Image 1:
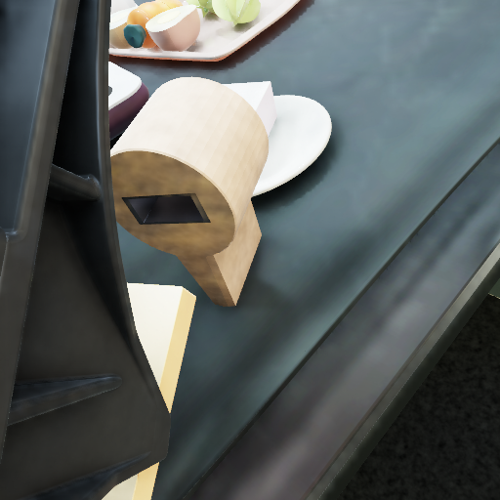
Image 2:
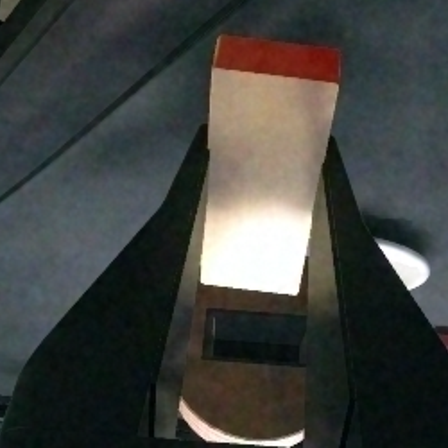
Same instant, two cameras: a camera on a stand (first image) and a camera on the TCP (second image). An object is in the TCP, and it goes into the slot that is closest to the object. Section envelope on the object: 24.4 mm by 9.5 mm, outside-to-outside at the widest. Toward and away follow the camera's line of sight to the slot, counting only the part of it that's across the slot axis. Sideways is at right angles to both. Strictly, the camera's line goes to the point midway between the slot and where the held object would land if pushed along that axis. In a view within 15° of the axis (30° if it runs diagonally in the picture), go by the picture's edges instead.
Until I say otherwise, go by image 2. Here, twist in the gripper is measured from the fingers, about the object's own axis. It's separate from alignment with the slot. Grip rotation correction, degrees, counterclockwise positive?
+2.5°
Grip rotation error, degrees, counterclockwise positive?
-2.5°
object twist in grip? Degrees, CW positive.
+2.5°
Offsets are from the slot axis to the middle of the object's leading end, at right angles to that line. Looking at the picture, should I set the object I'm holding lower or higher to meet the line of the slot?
lower
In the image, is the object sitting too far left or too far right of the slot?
Left
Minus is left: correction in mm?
4.3 mm
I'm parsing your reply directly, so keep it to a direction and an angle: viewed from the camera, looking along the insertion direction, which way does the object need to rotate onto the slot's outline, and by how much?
counterclockwise 2.4°
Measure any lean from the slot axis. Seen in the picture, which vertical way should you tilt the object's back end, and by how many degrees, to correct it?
Down, 18.2°
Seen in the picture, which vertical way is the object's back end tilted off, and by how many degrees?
Up, 18.2°
